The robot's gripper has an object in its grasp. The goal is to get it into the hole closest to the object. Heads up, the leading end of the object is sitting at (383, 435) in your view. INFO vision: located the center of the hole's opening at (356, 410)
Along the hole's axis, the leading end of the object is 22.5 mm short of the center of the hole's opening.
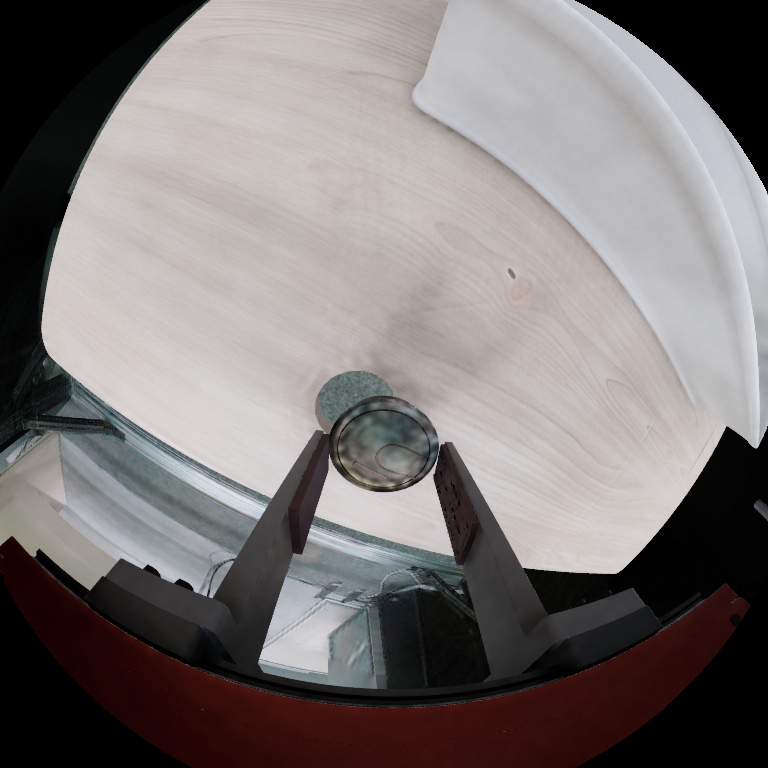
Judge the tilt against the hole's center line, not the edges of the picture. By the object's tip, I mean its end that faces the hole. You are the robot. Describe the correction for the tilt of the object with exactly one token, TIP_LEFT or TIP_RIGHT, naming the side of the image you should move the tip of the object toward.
TIP_LEFT
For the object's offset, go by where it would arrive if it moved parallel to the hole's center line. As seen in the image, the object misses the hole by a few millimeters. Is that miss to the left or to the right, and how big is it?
To the right, 12 mm
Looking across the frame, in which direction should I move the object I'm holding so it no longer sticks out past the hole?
To the left.
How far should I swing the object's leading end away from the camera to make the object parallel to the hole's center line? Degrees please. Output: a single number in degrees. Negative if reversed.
-1
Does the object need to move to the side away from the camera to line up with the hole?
No
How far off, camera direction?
5 mm too far from the camera.
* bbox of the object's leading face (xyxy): [339, 395, 427, 471]
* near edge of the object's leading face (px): (378, 395)
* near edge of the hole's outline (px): (351, 371)
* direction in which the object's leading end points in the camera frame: [0.01, -0.34, 0.94]
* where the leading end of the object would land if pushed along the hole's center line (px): (379, 415)
